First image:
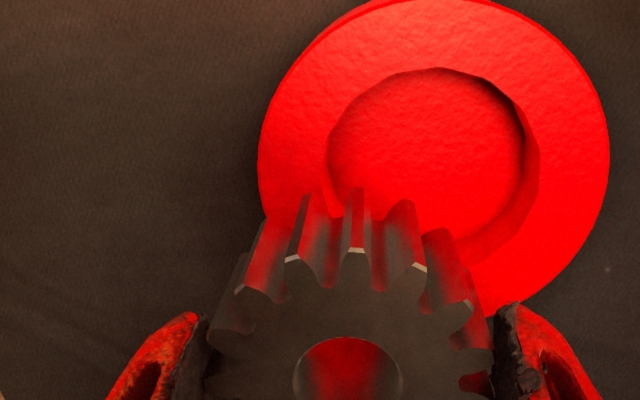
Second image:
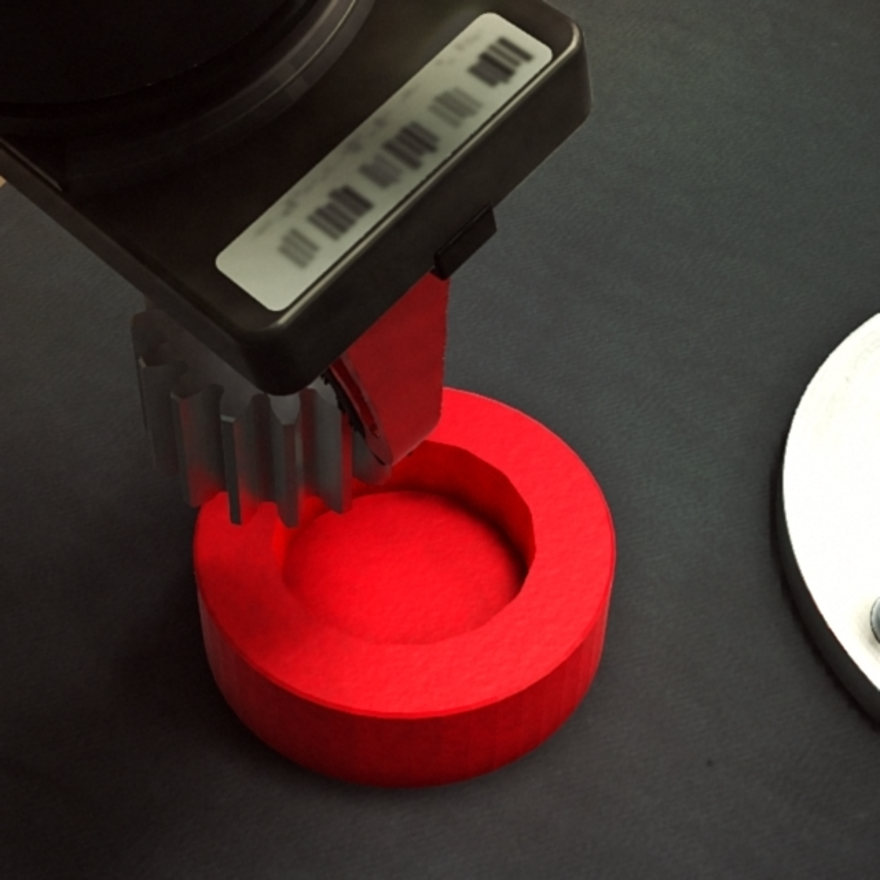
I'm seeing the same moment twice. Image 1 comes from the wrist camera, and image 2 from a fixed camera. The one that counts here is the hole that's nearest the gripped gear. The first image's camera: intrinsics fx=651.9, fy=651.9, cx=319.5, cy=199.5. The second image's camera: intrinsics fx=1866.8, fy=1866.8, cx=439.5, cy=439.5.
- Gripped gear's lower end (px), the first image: (351, 297)
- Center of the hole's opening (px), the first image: (428, 176)
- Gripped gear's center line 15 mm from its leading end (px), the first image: (349, 344)
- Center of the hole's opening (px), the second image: (404, 537)
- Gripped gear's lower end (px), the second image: (278, 426)
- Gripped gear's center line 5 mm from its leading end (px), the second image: (277, 405)
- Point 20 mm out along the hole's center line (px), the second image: (404, 462)
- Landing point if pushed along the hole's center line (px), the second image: (285, 529)
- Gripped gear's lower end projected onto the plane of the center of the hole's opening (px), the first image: (356, 237)

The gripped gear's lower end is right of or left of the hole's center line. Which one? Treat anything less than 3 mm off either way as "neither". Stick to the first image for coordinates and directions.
Left

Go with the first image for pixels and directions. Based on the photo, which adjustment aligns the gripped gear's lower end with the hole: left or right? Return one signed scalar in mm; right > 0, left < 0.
15.9

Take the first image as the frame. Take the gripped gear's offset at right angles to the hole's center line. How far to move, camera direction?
13.0 mm toward the camera.

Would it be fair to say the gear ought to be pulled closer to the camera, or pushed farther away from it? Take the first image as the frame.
pulled
